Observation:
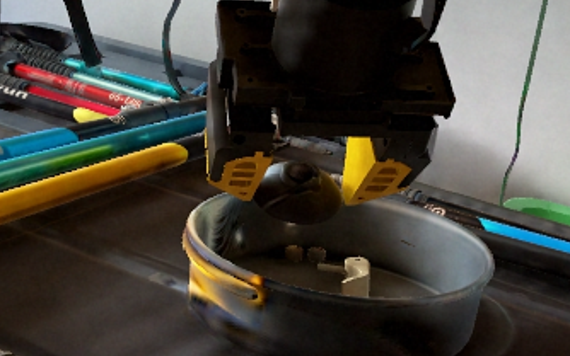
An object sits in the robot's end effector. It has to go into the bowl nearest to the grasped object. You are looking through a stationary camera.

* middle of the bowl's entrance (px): [340, 234]
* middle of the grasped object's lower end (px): [296, 194]
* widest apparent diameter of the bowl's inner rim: 296 px
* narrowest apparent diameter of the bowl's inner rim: 102 px
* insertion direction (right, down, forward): [-0.11, 0.93, 0.35]
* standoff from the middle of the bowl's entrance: 12 mm
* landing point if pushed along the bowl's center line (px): [294, 216]

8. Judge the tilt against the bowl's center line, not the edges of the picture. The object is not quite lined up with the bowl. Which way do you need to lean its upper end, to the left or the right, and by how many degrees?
To the left, 3.8°

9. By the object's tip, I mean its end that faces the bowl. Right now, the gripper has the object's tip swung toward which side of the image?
Left

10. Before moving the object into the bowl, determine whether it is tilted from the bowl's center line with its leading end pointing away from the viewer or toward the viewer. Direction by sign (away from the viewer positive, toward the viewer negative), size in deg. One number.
20.4

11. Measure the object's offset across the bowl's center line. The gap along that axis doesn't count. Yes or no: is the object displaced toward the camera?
No
